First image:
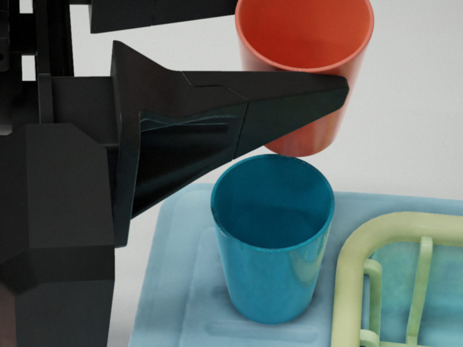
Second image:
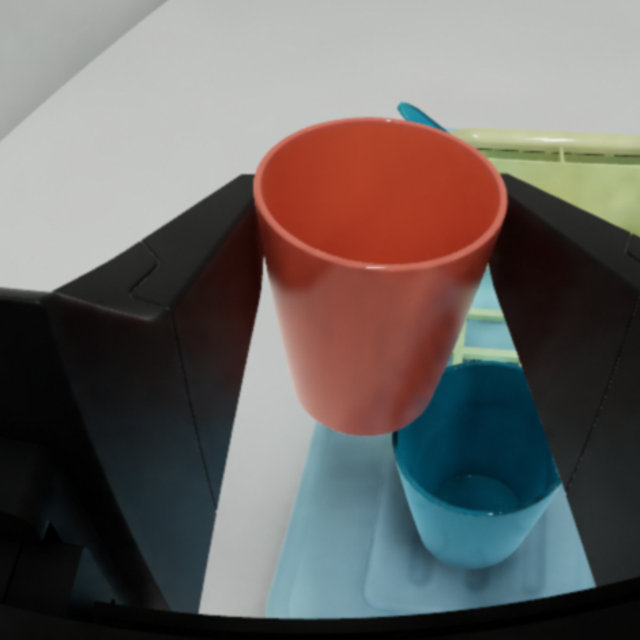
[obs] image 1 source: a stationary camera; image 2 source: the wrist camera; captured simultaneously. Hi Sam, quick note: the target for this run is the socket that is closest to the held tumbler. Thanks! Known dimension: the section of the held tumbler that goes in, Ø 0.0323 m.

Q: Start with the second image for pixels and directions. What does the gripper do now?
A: Tilt the held tumbler's upper end 8 degrees left, pivoting on its lower end. Move the held tumbler 26.2 mm right and 8.9 mm towards the camera. Then guide it straight in.
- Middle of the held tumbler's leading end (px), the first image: (295, 119)
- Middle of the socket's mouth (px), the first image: (272, 200)
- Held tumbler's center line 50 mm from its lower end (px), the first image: (303, 22)
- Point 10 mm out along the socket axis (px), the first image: (272, 181)
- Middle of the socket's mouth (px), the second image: (485, 432)
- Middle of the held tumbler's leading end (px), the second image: (363, 377)
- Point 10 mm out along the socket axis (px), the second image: (488, 408)
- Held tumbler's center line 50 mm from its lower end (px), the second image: (380, 195)
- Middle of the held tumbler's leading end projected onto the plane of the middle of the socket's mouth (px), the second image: (367, 402)
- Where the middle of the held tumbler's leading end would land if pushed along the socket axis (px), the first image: (294, 139)
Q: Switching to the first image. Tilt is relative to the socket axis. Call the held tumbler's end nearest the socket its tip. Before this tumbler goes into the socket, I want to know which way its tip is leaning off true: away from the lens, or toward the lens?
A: Away from the lens
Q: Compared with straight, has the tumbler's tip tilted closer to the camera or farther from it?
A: Farther from the camera.
